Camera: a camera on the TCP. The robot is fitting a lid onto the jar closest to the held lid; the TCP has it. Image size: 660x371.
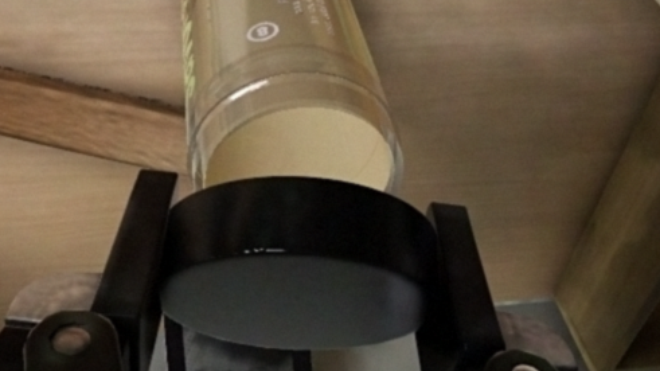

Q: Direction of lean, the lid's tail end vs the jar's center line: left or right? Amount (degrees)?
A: 12° left
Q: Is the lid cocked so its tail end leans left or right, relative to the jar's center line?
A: Left
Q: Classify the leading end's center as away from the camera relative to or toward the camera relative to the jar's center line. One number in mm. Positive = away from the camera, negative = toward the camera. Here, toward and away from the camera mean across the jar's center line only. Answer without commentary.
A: -7.2
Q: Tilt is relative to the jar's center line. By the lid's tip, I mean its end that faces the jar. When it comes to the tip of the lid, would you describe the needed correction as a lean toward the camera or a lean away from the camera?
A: Away
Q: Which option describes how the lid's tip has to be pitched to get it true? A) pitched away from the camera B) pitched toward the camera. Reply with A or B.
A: A
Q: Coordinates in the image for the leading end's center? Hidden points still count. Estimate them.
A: [299, 243]
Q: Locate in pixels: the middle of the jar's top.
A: [300, 185]
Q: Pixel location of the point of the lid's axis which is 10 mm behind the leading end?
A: [296, 294]
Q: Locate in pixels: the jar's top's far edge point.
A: [313, 253]
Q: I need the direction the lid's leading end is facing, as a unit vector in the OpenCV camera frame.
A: [0.03, -0.88, 0.47]
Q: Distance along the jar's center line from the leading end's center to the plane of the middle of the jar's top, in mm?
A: 22.8 mm
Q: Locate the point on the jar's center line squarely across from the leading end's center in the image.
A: [316, 265]
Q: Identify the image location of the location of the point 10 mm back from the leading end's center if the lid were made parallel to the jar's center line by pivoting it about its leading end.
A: [307, 285]
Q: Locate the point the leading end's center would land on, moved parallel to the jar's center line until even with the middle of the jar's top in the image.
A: [284, 162]
